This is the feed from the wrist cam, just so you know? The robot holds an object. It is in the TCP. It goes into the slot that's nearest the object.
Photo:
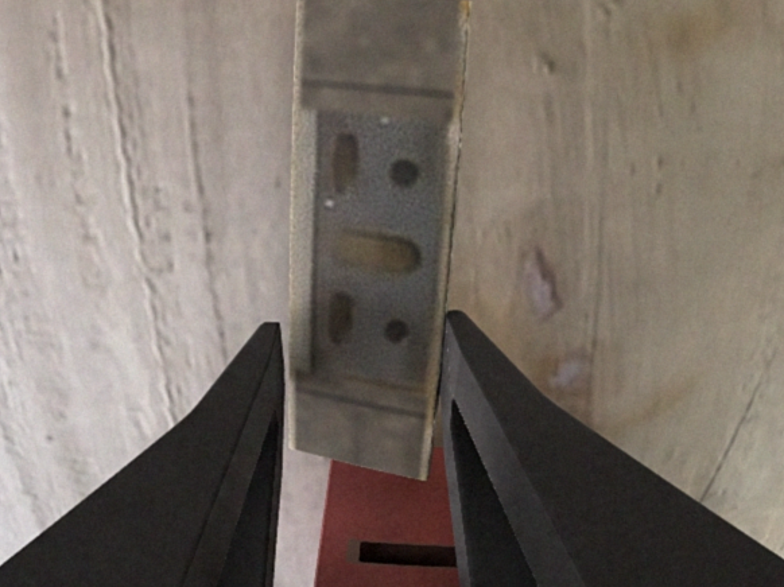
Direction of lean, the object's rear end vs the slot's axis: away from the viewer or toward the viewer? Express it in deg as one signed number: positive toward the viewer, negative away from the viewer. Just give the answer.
-1
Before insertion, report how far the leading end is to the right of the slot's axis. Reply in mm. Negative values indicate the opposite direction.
-17.1
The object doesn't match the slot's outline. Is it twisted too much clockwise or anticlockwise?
clockwise
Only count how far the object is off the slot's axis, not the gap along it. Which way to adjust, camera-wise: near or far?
Near.
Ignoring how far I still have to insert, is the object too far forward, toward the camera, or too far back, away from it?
It's too far back.
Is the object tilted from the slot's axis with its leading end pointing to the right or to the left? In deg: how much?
2° right
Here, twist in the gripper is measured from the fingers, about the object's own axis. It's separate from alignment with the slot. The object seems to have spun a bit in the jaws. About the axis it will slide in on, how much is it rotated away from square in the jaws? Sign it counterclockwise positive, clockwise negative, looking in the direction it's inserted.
-20°
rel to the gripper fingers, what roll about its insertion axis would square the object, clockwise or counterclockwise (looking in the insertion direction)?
counterclockwise
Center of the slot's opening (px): (437, 556)
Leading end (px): (358, 461)
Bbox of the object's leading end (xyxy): [288, 440, 431, 482]
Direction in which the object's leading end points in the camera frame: [-0.05, 0.97, 0.26]
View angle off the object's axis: 53°
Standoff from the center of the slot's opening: 15.6 mm
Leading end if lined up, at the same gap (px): (449, 496)
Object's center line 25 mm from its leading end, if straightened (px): (368, 345)
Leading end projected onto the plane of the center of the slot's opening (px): (353, 521)
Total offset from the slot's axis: 18.5 mm
